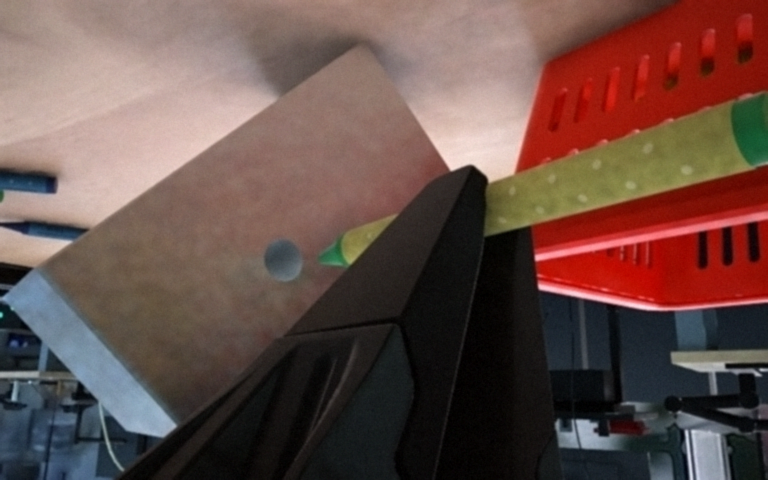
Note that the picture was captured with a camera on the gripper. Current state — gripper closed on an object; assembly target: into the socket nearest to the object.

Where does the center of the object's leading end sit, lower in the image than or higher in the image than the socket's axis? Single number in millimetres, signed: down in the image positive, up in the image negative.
2.4

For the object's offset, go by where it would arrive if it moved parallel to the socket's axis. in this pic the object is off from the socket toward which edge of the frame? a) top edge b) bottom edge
b

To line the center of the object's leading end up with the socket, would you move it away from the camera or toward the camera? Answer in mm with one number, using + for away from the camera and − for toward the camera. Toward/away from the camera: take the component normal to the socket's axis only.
-6.9

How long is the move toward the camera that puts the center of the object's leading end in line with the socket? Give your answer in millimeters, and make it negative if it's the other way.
6.9

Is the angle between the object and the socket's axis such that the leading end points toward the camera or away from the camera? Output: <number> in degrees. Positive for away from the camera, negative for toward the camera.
-0.5
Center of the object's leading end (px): [321, 259]
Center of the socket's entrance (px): [283, 259]
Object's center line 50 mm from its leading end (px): [488, 209]
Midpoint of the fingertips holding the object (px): [478, 196]
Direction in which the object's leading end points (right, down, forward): [-0.61, 0.18, 0.77]
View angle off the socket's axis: 29.5°
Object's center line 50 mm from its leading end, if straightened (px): [485, 207]
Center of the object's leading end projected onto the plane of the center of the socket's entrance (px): [312, 261]
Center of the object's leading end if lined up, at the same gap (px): [291, 257]
